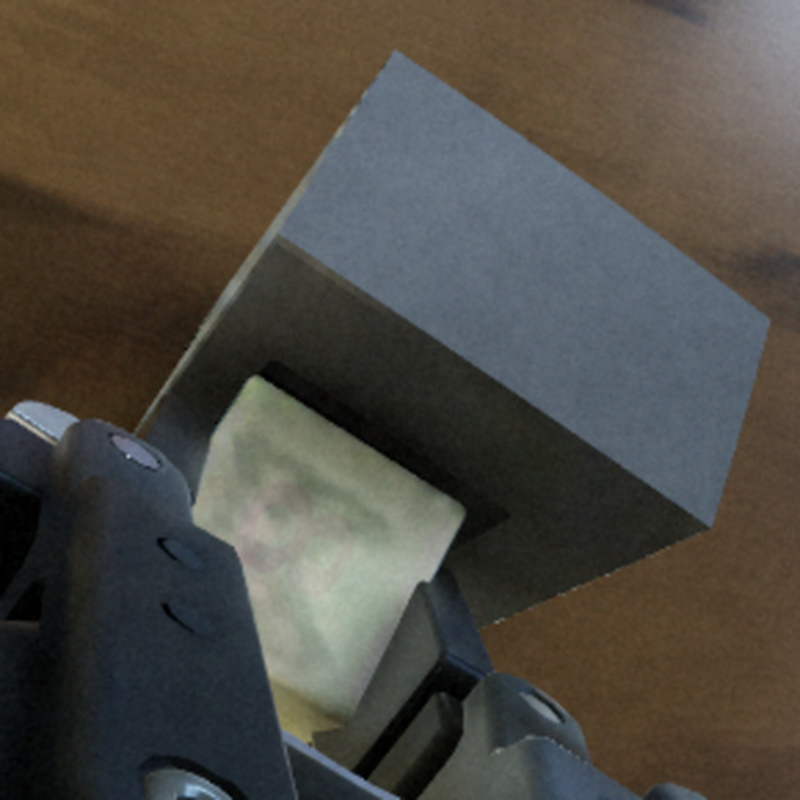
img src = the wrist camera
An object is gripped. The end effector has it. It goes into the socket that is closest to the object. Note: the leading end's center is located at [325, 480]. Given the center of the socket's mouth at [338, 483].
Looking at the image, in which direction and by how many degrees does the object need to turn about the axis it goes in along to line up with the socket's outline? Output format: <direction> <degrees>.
clockwise 5
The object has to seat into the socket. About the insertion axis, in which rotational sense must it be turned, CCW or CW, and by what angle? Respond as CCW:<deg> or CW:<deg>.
CW:5
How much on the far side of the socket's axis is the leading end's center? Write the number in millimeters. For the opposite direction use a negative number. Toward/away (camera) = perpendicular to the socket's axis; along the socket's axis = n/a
-5
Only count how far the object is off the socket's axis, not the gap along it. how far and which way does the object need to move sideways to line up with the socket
2 mm right
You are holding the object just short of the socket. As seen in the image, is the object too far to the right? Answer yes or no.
No
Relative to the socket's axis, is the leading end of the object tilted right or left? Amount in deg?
Right, 2 degrees
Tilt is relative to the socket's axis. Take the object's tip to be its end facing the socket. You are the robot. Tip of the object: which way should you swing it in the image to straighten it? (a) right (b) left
b
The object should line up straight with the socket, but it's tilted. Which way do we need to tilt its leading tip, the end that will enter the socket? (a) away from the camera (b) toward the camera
a
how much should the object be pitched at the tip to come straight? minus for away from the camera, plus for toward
-2°
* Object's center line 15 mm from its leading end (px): [268, 577]
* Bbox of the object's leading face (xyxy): [201, 368, 472, 572]
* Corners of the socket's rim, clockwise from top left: [272, 356], [514, 515], [390, 583], [188, 453]
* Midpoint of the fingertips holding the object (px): [266, 551]
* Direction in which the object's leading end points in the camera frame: [0.49, -0.72, 0.49]
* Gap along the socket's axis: 3 mm
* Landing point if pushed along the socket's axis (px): [335, 461]
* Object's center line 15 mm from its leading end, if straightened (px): [273, 578]
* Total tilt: 3 degrees
